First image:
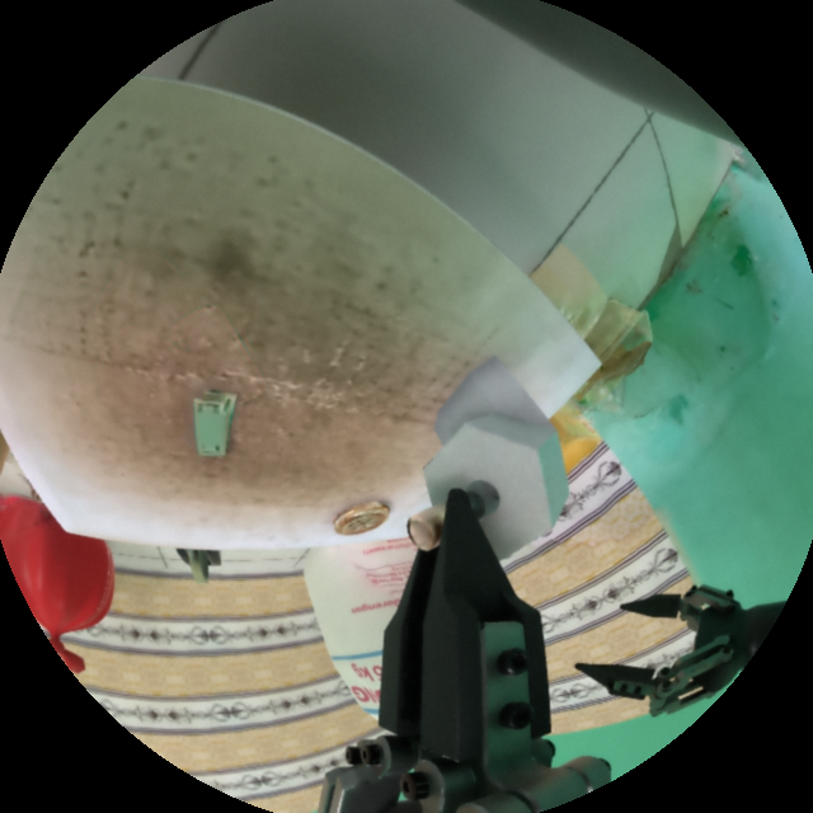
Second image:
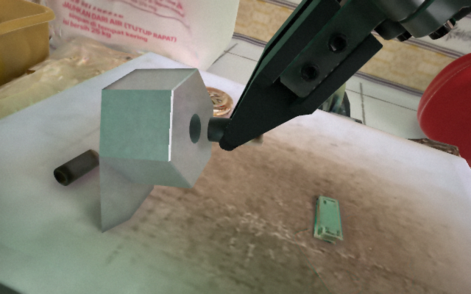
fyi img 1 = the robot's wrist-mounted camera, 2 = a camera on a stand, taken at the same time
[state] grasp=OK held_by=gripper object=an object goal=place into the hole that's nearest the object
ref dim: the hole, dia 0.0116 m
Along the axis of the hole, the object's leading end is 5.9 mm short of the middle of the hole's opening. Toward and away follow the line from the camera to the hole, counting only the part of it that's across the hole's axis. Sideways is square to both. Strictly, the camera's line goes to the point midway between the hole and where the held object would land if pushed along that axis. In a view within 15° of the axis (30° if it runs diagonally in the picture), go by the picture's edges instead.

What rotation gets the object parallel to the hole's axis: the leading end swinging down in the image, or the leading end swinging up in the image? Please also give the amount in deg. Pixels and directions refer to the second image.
down, 3°
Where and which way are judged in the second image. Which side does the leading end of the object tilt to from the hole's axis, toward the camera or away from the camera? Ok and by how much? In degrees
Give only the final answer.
toward, 9°
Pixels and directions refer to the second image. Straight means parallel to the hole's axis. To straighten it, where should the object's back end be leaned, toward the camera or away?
It should be leaned toward the camera.
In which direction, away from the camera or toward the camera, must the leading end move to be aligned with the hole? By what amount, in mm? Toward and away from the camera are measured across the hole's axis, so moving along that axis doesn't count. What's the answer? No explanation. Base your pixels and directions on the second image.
toward, 0.3 mm
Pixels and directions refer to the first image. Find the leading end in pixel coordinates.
[472, 505]
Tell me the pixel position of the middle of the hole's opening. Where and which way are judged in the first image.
[482, 498]
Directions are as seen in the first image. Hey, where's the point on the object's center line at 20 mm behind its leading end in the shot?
[420, 532]
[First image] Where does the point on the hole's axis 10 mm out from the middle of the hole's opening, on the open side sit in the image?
[466, 511]
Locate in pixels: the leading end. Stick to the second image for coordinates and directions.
[209, 129]
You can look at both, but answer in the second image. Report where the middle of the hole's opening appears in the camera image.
[195, 128]
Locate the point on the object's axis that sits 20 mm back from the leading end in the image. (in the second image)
[262, 134]
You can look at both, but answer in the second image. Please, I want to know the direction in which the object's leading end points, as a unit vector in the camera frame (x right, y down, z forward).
[-0.99, -0.10, 0.11]
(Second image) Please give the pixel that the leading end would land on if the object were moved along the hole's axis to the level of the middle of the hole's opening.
[195, 128]
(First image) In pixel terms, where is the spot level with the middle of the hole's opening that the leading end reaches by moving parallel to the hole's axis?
[481, 498]
